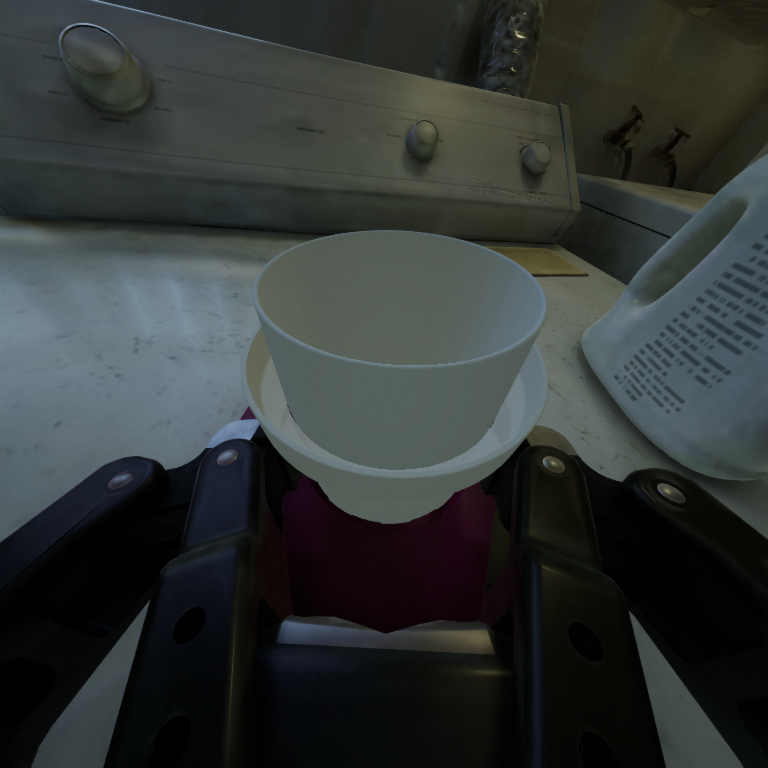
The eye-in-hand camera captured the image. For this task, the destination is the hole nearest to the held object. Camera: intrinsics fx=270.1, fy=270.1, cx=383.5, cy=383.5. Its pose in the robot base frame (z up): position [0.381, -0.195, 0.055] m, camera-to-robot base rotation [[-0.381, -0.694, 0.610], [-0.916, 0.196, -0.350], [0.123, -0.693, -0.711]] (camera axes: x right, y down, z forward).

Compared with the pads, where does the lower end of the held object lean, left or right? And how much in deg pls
2° left
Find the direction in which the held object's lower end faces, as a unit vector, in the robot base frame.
[-0.03, -0.09, -1.00]
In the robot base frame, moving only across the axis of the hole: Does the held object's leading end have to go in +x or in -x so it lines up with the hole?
+x
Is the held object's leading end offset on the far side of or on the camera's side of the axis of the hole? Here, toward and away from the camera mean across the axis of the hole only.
camera's side
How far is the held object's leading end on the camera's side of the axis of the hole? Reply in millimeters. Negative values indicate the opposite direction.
4.5
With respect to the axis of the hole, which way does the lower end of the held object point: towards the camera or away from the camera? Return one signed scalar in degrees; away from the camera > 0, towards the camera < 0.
1
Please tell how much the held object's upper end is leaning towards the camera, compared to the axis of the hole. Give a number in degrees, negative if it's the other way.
1
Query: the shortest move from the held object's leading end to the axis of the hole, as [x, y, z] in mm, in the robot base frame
[3.7, -2.6, 0.0]
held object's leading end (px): x=387, y=442
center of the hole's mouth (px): x=388, y=439
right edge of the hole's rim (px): x=470, y=461
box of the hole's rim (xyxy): [302, 380, 470, 530]
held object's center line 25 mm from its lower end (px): x=390, y=399
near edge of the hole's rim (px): x=366, y=527
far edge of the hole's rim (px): x=402, y=383
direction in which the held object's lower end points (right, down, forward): [-0.03, 0.70, 0.72]
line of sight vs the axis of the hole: 34°
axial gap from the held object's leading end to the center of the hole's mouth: 4.7 mm
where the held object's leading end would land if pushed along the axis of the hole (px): x=385, y=449
